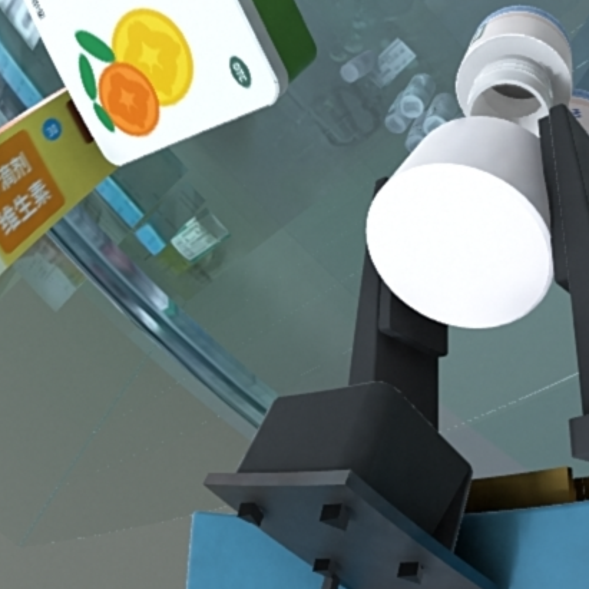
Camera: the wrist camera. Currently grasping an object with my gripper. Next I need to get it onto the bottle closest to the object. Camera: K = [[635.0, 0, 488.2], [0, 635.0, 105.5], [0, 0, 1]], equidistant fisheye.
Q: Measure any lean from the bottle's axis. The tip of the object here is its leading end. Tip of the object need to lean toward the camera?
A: Yes

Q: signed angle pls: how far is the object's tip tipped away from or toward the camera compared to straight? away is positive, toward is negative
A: +2°

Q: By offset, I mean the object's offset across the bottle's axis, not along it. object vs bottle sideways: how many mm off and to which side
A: 0.7 mm, left

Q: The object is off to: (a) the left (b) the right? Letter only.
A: a

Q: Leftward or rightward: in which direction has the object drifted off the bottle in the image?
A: Leftward

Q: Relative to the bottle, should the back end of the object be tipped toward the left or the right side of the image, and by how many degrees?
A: Toward the right side, 8 degrees

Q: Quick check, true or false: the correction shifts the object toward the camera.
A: False
